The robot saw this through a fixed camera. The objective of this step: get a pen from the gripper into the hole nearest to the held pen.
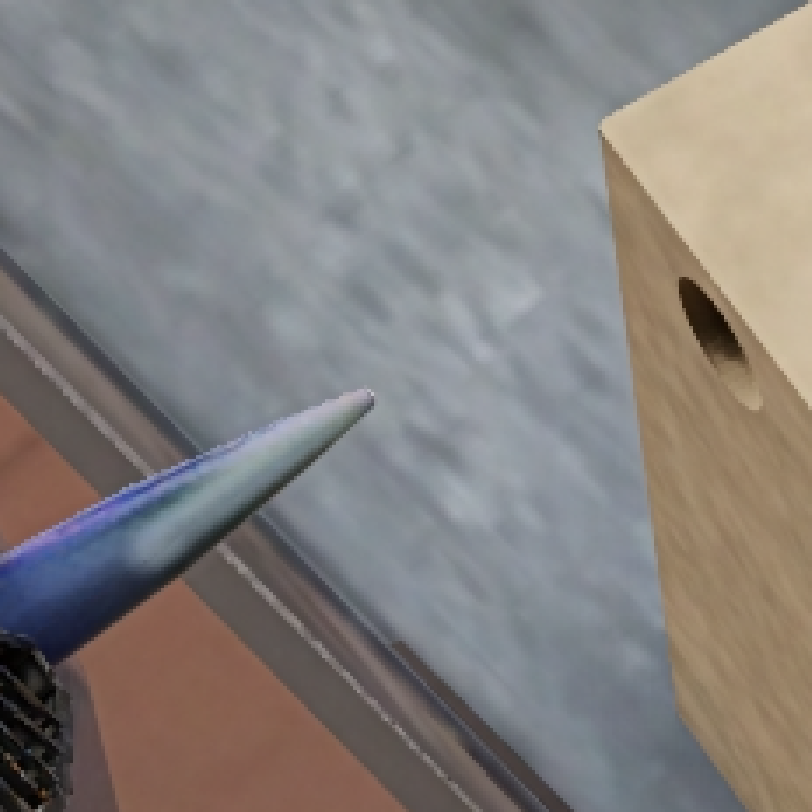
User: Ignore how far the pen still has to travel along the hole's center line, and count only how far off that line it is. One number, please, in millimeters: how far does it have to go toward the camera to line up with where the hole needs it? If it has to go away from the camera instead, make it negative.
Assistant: +5 mm

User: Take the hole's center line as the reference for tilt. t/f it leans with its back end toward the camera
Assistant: false

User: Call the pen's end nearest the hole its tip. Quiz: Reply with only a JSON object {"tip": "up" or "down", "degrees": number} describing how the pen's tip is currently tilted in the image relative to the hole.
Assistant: {"tip": "up", "degrees": 2}

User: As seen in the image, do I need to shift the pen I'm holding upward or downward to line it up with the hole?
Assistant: downward

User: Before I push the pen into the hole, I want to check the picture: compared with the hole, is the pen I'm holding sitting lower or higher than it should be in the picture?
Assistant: higher

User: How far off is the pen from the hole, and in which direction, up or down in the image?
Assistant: 9 mm up
